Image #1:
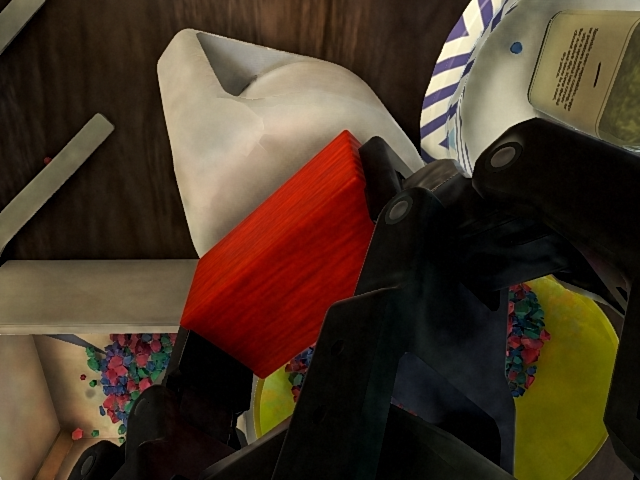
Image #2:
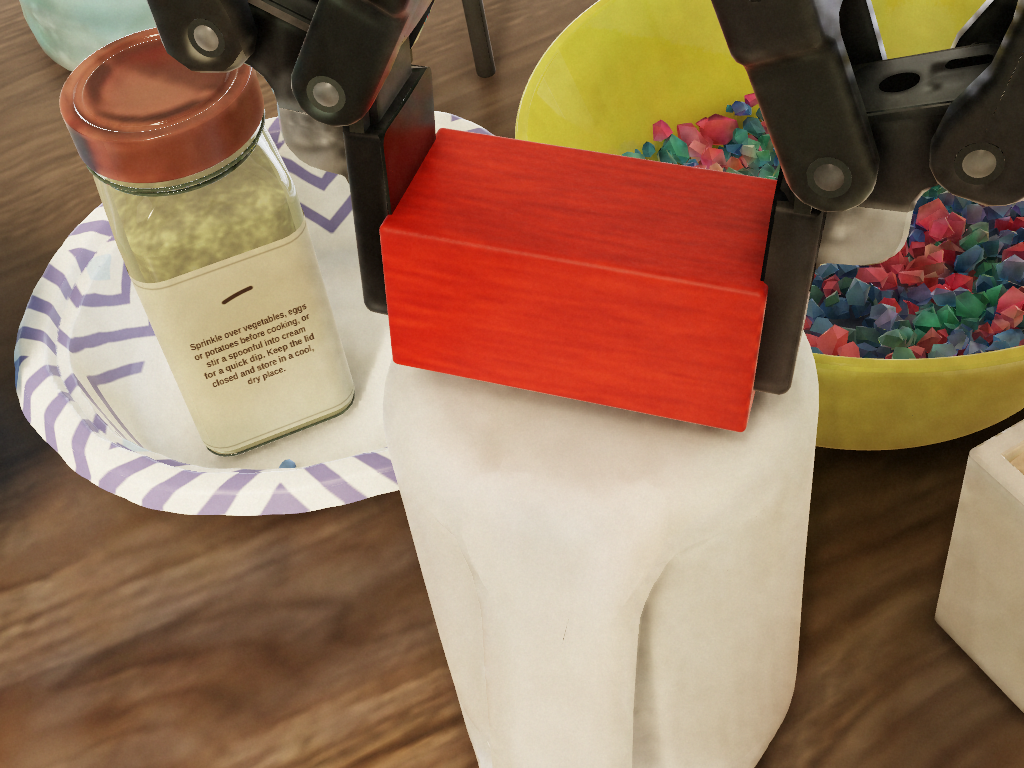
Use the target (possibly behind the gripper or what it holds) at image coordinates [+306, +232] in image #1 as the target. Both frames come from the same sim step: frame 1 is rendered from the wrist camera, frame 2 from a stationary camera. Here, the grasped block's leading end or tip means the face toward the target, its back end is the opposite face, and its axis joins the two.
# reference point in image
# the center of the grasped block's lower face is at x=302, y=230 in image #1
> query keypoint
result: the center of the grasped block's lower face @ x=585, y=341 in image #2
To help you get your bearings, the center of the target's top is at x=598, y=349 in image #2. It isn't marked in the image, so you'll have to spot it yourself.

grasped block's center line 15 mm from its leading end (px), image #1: x=303, y=259
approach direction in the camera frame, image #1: [-0.03, -0.43, 0.90]
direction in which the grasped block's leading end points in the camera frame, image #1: [-0.03, -0.53, 0.84]
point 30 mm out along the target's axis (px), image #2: x=585, y=219
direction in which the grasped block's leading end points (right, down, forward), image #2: [0.02, 0.72, 0.69]
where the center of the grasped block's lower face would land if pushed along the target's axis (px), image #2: x=587, y=360
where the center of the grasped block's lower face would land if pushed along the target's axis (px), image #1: x=302, y=223

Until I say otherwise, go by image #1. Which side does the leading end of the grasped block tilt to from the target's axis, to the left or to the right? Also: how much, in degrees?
left, 1°

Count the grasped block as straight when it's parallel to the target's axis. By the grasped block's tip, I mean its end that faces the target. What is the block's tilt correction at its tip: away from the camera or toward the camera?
The tip needs 7° away from the camera.

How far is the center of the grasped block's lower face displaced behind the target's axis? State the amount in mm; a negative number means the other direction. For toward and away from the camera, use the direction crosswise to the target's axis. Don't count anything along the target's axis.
-3

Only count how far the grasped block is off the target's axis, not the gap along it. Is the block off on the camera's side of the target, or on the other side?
the camera's side

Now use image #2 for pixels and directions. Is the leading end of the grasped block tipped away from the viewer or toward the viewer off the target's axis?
toward

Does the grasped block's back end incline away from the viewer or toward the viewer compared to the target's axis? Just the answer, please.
away
